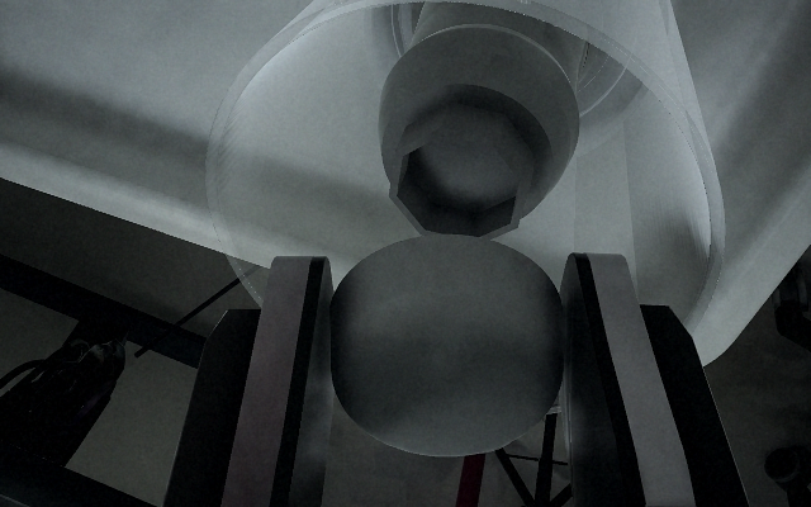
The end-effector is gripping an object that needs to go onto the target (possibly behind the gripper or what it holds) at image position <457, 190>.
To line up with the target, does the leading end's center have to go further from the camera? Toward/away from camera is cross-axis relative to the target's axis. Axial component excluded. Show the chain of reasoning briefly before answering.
Leading end at [445, 325], target at [457, 190]
Gap along the axis ≈ 35.9 mm
Pushed straight on, it lands at [483, 174]
Its miss has a component of 21.8 px nearer to the camera
Scale that way ≈ 4.82 px/mm
Offset = 21.8 / 4.82 = 4.5 mm
=> yes
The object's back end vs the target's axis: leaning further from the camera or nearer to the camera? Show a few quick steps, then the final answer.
Leading end at [445, 325]
10 mm back along its center line: [446, 383]
If it were straight, that would be at [430, 382]
The difference has a component of 2.5 px nearer to the camera
At about 5.21 px/mm, that's 2.5 / 5.21 = 0.5 mm
Its back end leans asin(0.5 / 10) = 3° that way, so its leading end points further from the camera
=> nearer
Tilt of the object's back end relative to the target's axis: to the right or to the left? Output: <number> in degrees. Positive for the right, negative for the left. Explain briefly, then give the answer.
Leading end at [445, 325]
10 mm back along its center line: [446, 383]
If it were straight, that would be at [430, 382]
The difference has a component of 15.7 px to the right
At about 8.13 px/mm, that's 15.7 / 8.13 = 1.9 mm
Its back end leans asin(1.9 / 10) = 11° that way, so its leading end points to the left
=> 11
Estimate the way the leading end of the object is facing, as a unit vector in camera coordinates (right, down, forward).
[0.02, -0.64, 0.77]
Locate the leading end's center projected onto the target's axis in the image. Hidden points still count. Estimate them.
[413, 340]
